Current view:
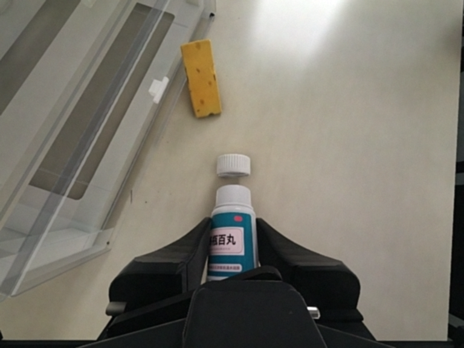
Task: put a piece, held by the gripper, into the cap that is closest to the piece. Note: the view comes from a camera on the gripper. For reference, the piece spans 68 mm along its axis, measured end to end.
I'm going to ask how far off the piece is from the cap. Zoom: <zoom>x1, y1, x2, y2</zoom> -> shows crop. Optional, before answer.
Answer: <zoom>170, 100, 360, 290</zoom>
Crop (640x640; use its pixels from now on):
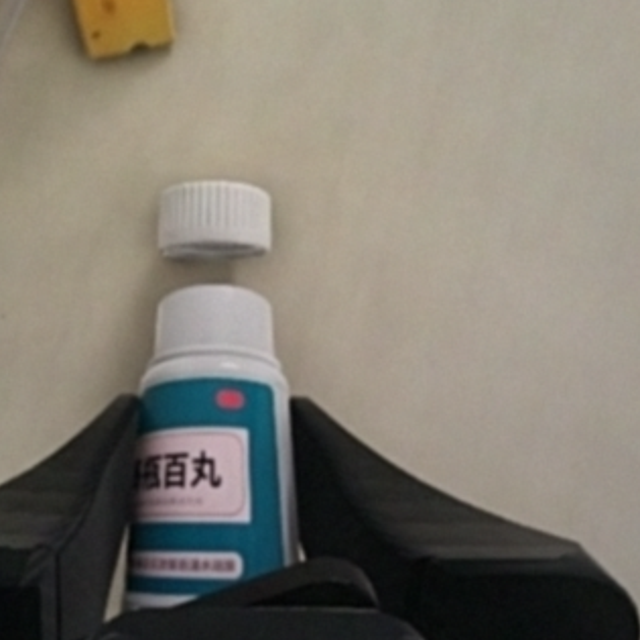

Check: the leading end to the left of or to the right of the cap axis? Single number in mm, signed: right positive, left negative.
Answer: +0.3

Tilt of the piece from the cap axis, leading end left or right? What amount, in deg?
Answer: 0.4° left

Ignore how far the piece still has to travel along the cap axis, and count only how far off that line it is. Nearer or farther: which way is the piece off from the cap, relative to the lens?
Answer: Nearer

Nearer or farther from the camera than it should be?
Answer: nearer

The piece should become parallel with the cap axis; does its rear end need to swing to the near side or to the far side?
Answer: Far side

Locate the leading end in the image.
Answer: (214, 311)

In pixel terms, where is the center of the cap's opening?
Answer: (214, 251)

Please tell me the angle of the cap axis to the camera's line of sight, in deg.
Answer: 80.6

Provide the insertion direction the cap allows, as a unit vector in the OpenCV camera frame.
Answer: [0.02, -0.99, 0.17]

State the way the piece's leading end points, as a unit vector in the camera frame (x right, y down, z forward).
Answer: [0.01, -0.84, 0.54]

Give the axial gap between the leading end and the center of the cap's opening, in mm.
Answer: 19.6

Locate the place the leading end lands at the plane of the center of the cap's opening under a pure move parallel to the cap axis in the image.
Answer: (215, 240)

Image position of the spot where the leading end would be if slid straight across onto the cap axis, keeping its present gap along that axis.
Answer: (213, 313)
